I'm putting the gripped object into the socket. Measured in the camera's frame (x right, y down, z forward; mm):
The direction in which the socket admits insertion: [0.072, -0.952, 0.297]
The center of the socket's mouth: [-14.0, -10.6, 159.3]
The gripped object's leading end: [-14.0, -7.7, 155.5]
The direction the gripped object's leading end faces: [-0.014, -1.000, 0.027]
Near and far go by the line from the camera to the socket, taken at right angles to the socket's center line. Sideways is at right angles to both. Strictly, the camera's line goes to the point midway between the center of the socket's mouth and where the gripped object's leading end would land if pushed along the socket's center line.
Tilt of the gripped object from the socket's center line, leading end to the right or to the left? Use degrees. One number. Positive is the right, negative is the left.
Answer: -7
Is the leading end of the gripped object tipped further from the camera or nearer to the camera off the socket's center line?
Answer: nearer
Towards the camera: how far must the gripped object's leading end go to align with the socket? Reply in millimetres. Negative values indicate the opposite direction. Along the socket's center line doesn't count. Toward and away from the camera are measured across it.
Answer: -2.8
